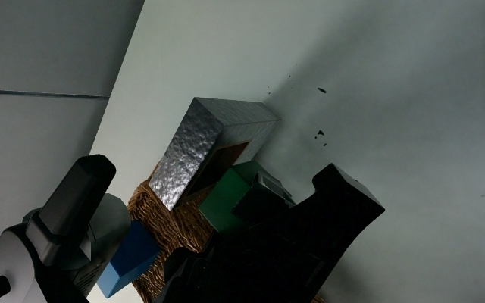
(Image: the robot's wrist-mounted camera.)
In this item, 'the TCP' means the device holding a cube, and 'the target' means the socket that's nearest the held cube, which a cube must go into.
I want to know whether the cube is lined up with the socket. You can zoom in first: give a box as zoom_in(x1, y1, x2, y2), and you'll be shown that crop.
zoom_in(150, 140, 270, 260)
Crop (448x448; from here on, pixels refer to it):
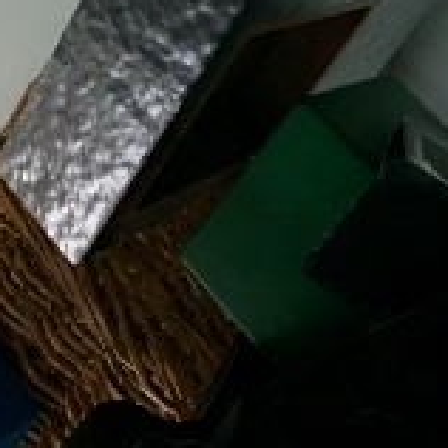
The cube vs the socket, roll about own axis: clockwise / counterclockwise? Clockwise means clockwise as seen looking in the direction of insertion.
Clockwise
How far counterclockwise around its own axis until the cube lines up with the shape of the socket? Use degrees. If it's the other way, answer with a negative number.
+7.1
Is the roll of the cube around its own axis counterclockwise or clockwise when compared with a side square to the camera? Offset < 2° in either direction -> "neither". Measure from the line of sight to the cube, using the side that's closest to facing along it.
Counterclockwise
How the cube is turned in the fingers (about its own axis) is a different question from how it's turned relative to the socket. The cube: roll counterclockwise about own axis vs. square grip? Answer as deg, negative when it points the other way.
-0.8
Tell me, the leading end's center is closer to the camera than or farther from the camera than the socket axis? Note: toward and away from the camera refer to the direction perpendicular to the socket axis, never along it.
Farther
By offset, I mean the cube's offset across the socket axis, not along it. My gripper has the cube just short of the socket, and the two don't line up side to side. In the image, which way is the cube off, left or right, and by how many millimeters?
Left, 3.8 mm
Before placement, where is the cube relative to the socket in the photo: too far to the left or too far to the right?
It's too far to the left.
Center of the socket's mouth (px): (260, 102)
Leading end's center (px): (289, 155)
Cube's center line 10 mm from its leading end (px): (318, 185)
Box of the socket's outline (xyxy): [132, 4, 374, 213]
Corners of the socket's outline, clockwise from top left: (248, 37), (374, 4), (269, 148), (132, 213)
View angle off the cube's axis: 77.5°
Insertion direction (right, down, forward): [-0.70, -0.67, 0.27]
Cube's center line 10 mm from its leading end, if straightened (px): (318, 185)
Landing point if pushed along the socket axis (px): (258, 122)
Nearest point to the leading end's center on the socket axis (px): (294, 136)
